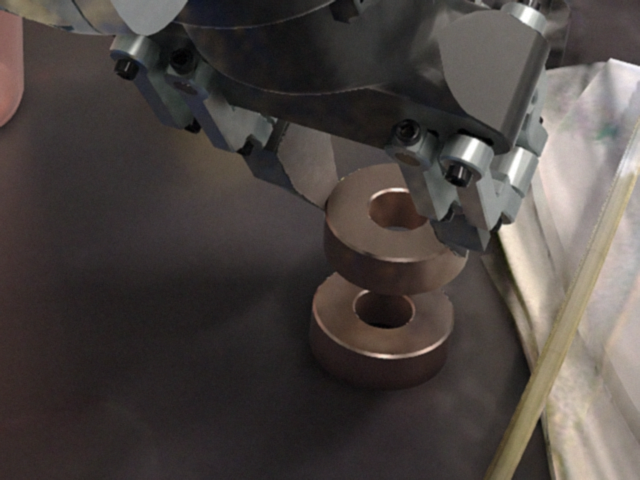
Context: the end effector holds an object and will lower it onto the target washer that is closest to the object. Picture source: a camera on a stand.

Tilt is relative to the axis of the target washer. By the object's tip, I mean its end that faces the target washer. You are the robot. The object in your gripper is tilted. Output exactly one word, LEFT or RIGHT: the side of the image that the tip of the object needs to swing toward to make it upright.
LEFT

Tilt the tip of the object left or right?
Left

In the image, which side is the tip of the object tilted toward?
Right

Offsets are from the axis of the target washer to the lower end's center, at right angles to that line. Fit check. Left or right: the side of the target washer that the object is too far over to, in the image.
Right

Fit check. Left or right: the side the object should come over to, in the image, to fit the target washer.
Left

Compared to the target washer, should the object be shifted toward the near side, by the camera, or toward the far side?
Toward the near side, 3 mm.

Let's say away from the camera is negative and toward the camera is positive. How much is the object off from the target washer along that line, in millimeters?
-3 mm

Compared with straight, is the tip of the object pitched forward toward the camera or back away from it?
The tip is pitched back away from the camera.
